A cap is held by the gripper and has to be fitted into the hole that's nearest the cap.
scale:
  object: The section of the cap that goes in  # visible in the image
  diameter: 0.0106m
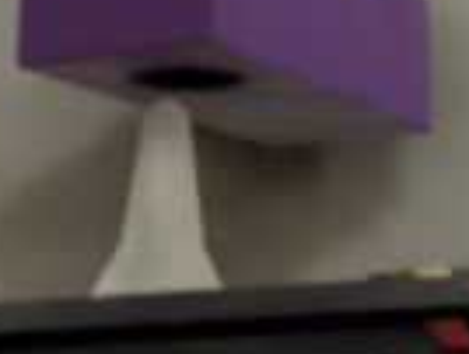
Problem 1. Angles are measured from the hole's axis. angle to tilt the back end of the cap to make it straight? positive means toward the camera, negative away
-9°
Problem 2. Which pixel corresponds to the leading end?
(167, 101)
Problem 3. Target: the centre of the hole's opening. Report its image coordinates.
(188, 79)
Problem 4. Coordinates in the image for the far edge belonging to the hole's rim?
(187, 89)
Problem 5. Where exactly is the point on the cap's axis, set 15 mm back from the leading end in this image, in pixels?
(164, 197)
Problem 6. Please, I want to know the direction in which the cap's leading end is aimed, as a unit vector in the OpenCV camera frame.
[0.05, -0.93, 0.37]
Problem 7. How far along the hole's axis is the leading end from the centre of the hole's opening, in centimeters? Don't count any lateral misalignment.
0.36 cm
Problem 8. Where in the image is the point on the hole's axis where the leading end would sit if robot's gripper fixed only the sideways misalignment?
(188, 102)
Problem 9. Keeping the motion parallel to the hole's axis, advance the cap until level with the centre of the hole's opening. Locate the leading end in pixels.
(168, 78)
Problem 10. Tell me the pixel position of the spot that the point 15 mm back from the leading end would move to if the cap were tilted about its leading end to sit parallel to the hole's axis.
(166, 200)
